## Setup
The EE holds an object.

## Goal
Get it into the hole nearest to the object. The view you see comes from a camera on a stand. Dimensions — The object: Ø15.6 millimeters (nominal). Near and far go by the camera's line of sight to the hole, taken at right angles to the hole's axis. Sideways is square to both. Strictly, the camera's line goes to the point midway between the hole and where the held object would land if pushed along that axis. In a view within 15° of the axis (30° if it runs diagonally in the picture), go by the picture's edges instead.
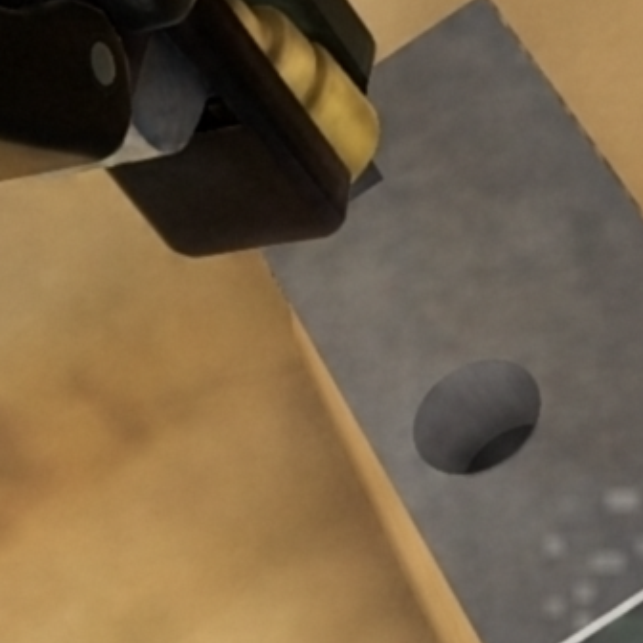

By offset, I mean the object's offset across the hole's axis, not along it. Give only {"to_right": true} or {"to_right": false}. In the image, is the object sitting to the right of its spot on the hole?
{"to_right": true}
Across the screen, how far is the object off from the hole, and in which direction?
3.0 mm to the right
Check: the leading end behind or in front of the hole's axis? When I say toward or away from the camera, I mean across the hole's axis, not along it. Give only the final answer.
behind
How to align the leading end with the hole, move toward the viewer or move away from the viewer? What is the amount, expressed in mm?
toward, 3.6 mm
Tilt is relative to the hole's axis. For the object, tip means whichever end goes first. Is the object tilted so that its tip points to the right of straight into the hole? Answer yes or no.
yes
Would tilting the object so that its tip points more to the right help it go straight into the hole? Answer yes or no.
no
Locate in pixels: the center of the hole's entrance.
[476, 416]
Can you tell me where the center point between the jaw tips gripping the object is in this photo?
[283, 157]
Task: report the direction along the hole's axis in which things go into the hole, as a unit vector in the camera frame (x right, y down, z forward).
[0.43, 0.57, 0.70]
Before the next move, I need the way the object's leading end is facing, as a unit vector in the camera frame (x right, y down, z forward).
[0.49, 0.55, 0.67]
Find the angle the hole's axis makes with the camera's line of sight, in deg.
41°
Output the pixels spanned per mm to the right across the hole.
8.5
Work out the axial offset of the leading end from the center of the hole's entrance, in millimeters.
46.3 mm
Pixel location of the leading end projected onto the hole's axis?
[309, 188]
